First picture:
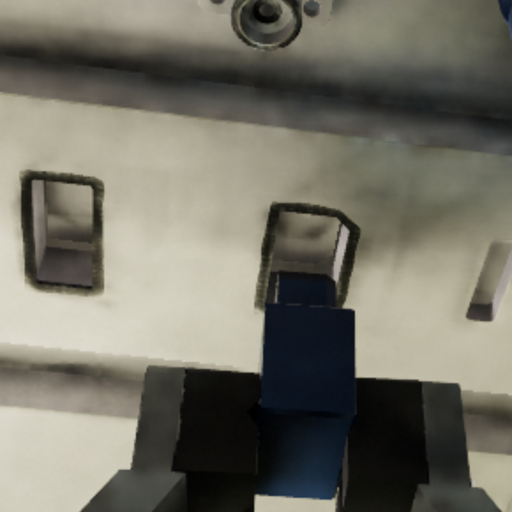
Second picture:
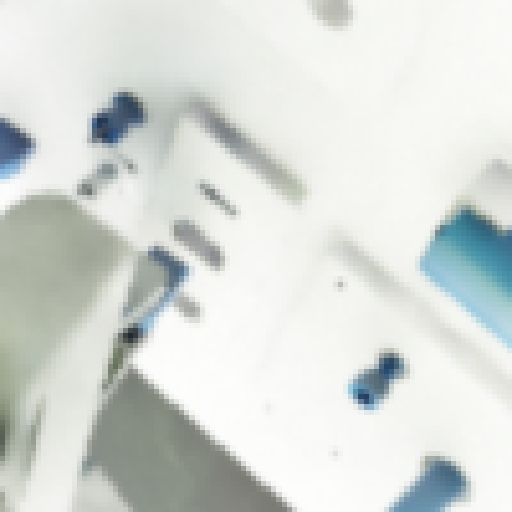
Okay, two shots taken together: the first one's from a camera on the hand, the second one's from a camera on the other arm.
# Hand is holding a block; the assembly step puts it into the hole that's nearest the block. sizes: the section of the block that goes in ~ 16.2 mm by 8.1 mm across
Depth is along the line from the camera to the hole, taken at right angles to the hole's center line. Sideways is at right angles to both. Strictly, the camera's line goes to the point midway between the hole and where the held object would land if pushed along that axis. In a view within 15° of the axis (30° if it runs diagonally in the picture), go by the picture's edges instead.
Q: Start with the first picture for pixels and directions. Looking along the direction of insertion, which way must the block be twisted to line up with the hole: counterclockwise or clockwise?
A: clockwise
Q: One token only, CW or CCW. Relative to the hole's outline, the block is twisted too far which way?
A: CCW
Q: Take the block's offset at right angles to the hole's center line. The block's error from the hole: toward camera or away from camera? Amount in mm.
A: Toward camera, 2.6 mm.
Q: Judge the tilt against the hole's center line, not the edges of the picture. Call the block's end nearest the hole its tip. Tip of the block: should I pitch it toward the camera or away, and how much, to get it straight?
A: Away, 6°
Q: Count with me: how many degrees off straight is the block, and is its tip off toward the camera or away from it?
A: 6 degrees, toward the camera.
